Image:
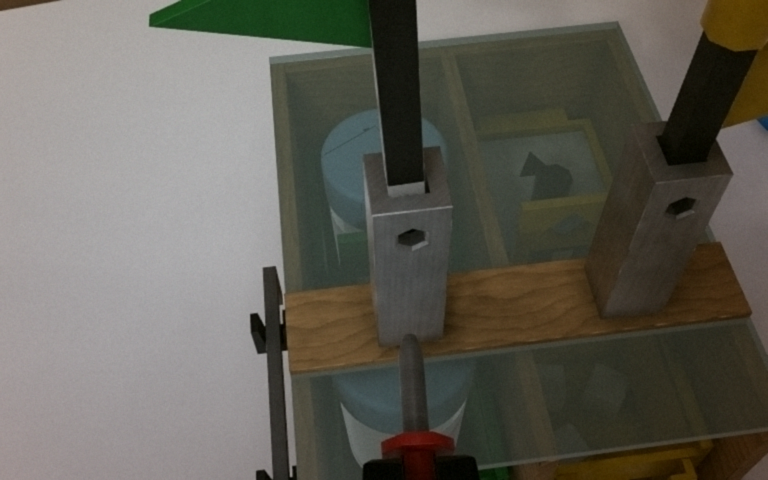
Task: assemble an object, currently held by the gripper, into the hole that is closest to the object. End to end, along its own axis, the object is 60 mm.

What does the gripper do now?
Swing the object's back end 5 deg to the right, pivoting on its leading end. Shift the object 5 mm to the right and 5 mm toward the viewer. Then slide it straight in.
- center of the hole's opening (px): (412, 239)
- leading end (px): (409, 336)
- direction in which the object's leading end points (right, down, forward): [-0.05, -0.83, 0.56]
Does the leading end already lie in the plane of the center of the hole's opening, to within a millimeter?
no
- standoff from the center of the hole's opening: 24 mm
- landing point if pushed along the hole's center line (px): (395, 254)
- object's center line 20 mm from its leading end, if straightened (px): (422, 413)
